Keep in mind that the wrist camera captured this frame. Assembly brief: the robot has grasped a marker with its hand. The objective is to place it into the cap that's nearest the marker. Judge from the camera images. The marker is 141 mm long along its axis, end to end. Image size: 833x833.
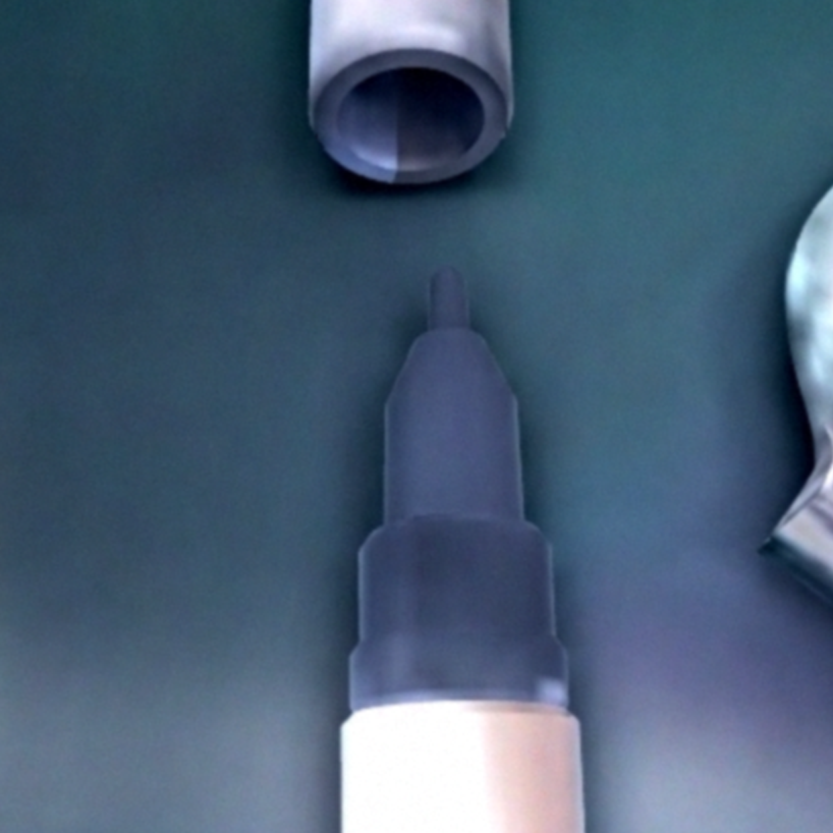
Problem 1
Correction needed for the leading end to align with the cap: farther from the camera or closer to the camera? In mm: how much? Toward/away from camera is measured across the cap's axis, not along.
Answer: Closer, 2.1 mm
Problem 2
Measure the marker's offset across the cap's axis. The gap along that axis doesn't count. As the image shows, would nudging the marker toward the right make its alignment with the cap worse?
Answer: Yes
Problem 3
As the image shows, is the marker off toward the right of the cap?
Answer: Yes
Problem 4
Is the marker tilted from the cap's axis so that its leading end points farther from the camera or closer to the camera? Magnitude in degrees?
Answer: Farther, 1 degree
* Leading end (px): (446, 265)
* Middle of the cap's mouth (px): (410, 122)
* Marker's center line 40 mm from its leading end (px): (461, 802)
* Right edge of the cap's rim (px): (485, 119)
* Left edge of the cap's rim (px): (336, 125)
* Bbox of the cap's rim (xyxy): [336, 66, 485, 170]
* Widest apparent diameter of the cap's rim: 149 px
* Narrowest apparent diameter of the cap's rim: 103 px
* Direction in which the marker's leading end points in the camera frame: [-0.01, -0.98, 0.20]
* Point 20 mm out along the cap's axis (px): (413, 369)
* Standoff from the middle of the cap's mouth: 10.6 mm
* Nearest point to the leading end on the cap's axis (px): (412, 250)
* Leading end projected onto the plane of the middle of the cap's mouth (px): (444, 140)
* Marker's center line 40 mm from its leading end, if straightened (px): (456, 802)
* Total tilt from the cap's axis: 1 degree
